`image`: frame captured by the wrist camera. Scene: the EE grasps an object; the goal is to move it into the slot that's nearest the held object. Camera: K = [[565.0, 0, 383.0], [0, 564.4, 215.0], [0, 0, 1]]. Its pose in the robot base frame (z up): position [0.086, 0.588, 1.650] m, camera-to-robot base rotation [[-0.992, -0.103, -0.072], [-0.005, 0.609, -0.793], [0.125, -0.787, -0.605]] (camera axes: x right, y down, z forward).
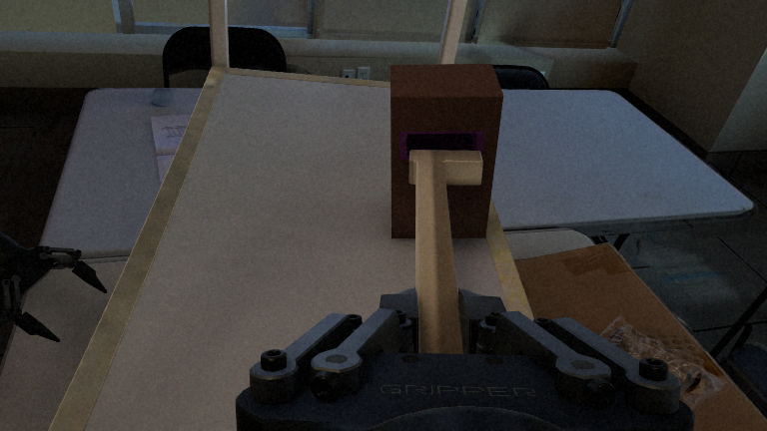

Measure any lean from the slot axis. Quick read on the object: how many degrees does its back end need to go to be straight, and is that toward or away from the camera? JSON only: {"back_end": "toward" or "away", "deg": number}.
{"back_end": "away", "deg": 7}
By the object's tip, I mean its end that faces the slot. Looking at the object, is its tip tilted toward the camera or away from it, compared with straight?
away
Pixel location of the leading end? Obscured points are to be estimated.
[444, 161]
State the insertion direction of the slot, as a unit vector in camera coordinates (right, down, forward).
[0.01, -0.61, 0.79]
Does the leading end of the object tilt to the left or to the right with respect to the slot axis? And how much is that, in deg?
1 degree right
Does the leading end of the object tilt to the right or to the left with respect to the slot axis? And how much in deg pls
1 degree right
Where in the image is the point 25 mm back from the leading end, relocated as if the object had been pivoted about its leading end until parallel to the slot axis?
[448, 185]
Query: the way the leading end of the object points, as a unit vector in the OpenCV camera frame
[0.05, -0.51, 0.86]
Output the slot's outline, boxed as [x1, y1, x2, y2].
[406, 133, 477, 157]
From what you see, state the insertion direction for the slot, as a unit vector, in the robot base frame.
[0.00, -1.00, 0.00]
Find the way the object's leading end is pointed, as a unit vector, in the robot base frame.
[-0.06, -0.99, -0.12]
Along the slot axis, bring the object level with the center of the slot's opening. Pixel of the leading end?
[442, 150]
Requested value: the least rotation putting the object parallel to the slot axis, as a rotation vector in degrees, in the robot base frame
[-7, 0, 3]
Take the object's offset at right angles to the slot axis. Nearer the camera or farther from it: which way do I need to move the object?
Nearer the camera.
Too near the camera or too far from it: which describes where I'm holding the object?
Too far from it.
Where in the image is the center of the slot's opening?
[441, 145]
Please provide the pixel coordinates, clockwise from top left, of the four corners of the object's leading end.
[409, 149], [480, 149], [478, 173], [409, 173]
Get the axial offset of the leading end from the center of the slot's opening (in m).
0.0134
